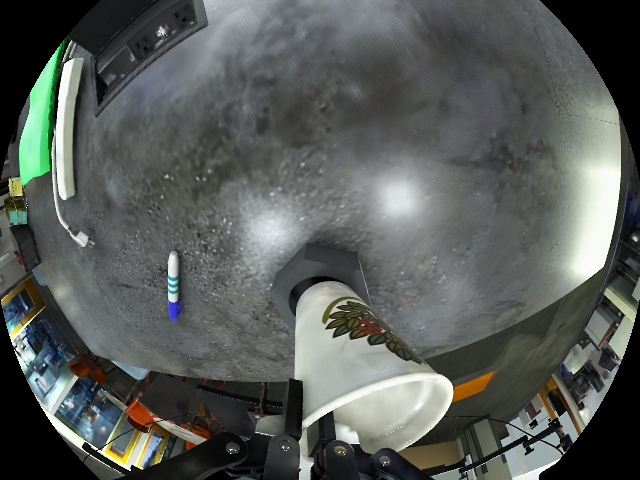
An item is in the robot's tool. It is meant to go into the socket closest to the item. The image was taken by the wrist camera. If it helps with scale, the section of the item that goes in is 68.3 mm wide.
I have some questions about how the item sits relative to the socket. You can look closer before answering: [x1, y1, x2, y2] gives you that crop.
[140, 200, 420, 480]
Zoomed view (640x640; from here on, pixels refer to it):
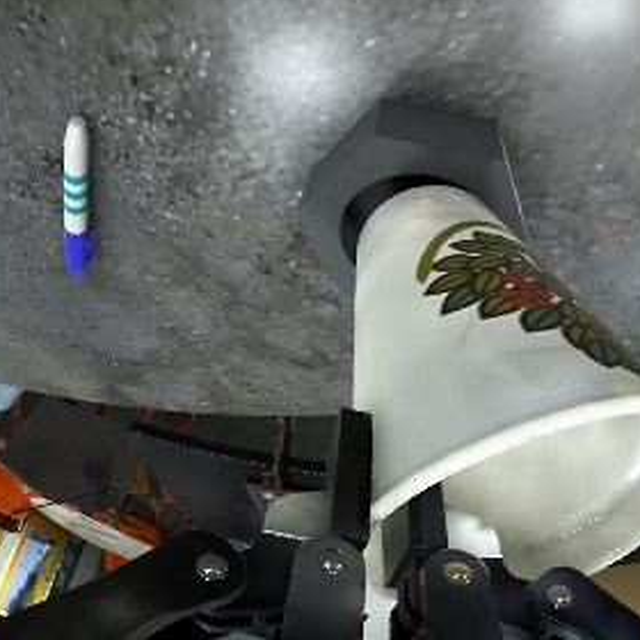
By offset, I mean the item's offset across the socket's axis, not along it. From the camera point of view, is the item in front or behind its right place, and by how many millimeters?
In front, 2.5 mm
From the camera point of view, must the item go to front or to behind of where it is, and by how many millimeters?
To behind, 2.5 mm
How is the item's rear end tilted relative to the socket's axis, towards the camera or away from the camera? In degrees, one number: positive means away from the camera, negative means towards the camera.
-13
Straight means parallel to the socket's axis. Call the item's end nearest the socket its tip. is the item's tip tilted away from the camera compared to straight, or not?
yes
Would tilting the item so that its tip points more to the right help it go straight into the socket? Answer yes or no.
yes
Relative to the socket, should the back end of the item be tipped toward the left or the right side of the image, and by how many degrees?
Toward the left side, 11 degrees
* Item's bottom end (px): [428, 249]
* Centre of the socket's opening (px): [415, 238]
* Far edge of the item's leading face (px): [428, 306]
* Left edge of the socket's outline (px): [339, 234]
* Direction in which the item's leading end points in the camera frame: [-0.16, -0.20, 0.97]
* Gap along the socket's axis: 10.6 mm
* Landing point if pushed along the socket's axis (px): [428, 234]
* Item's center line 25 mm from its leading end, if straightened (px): [427, 288]
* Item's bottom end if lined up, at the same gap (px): [415, 252]
